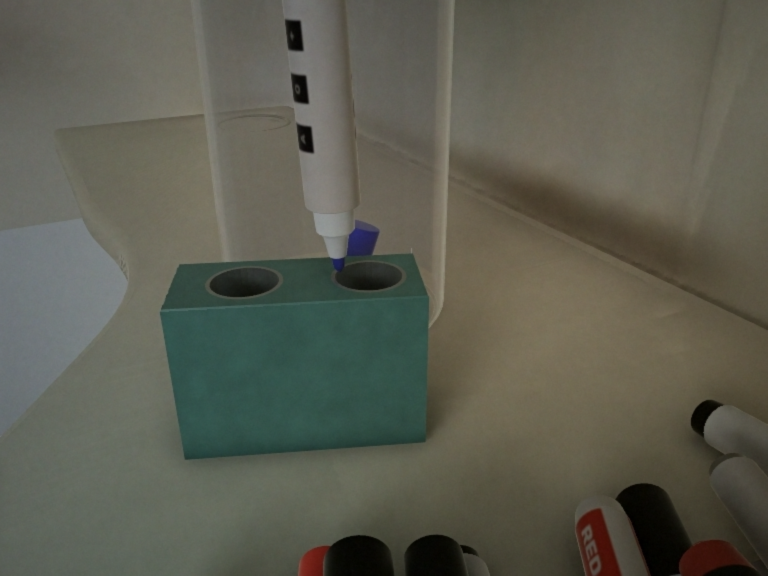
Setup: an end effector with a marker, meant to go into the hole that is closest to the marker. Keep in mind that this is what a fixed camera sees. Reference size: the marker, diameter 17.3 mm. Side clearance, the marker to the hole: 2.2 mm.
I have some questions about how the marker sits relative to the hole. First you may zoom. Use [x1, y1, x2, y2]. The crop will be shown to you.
[190, 110, 470, 390]
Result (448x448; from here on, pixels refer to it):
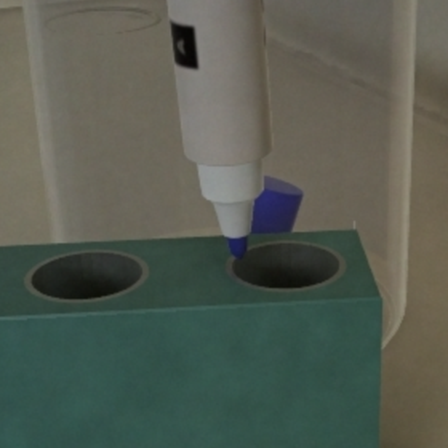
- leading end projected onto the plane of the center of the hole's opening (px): (239, 260)
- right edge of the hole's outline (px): (339, 263)
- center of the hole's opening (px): (285, 265)
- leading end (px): (239, 258)
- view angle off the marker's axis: 63.9°

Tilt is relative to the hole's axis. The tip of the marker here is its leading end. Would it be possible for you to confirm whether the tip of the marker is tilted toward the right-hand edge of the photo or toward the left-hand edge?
It is tilted toward the right-hand edge.

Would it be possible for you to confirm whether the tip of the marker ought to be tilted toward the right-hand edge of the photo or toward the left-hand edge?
It ought to be tilted toward the left-hand edge.

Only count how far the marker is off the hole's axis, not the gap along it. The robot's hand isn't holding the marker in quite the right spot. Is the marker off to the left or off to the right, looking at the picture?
It's off to the left.
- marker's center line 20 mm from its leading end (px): (230, 166)
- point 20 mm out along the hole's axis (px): (284, 171)

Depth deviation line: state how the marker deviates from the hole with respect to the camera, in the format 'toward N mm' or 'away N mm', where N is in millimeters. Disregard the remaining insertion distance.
away 3.0 mm
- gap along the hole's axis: 0.4 mm
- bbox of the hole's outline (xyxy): [231, 243, 339, 288]
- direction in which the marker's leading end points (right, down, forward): [0.05, 0.88, 0.47]

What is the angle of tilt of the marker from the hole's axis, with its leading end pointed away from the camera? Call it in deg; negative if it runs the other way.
1.7
